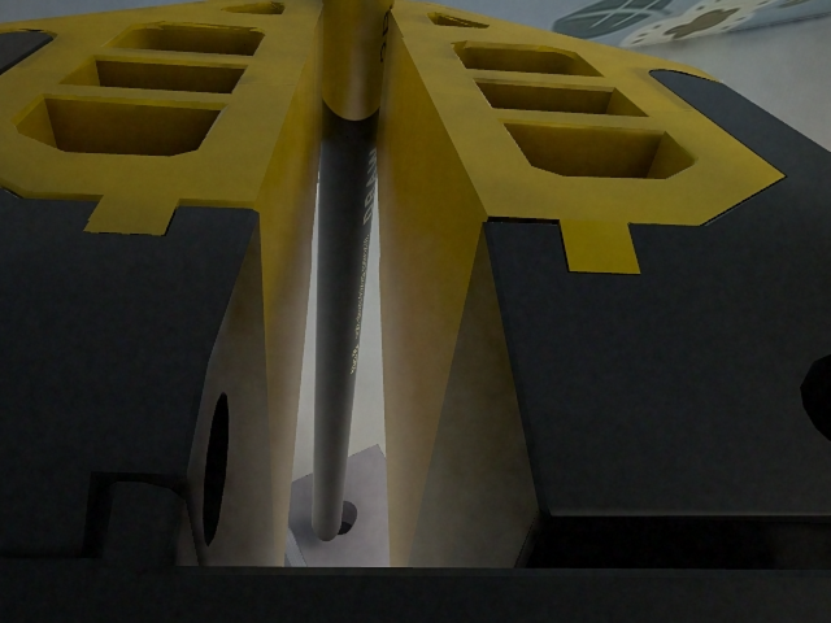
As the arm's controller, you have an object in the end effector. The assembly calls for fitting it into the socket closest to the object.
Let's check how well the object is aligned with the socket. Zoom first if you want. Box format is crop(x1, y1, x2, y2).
crop(260, 450, 390, 580)
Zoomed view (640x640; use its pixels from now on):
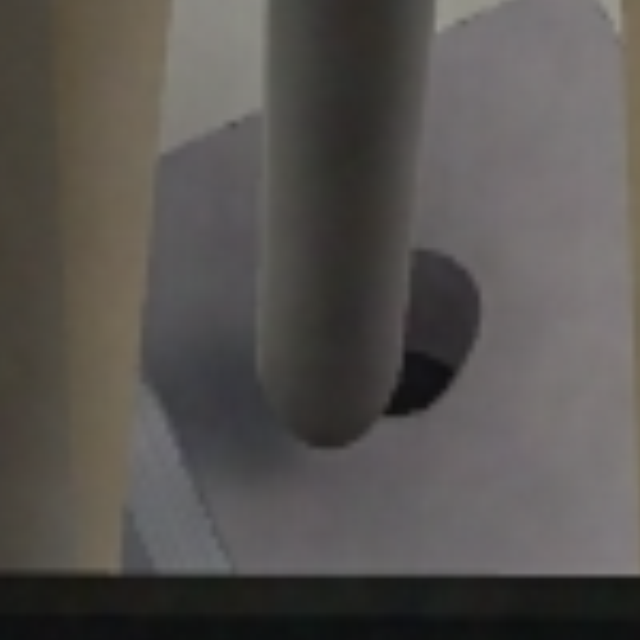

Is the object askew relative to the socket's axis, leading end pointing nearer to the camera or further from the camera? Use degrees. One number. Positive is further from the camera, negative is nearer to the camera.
-0.1

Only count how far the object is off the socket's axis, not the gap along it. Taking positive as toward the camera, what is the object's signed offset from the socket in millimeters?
+4 mm

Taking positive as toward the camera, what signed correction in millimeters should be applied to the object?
-4 mm
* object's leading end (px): [329, 376]
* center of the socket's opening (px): [392, 326]
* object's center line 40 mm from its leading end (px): [347, 78]
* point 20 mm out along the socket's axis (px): [402, 189]
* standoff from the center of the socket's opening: 5 mm
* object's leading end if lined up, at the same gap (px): [394, 294]
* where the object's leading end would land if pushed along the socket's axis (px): [328, 406]
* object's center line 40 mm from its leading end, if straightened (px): [340, 79]
